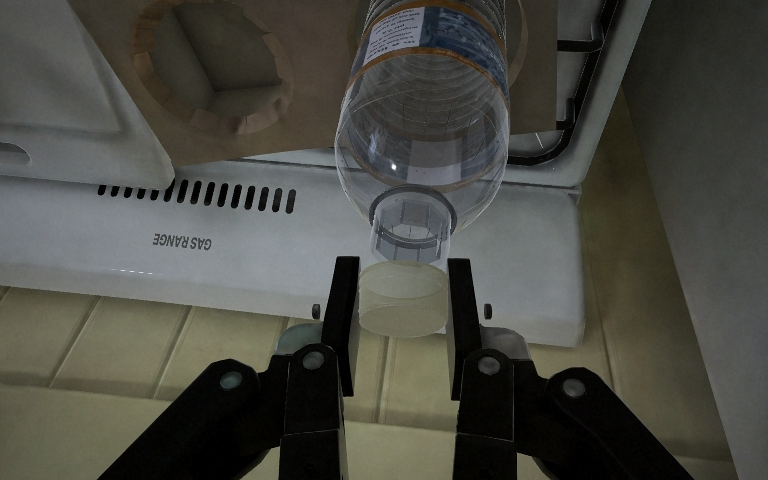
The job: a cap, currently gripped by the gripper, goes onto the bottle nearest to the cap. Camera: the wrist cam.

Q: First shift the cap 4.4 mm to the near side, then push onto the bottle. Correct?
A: No. Swing the cap's tail end 5 deg left and 12 deg to the near side, pivoting on its leading end. Then make that move, and push it straight on.
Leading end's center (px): (403, 281)
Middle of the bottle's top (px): (409, 245)
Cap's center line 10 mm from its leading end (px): (402, 312)
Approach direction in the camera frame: [0.12, -0.74, 0.66]
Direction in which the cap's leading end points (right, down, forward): [0.04, -0.87, 0.50]
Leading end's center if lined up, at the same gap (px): (406, 272)
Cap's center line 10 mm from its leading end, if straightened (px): (399, 308)
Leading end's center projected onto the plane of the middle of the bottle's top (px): (406, 254)
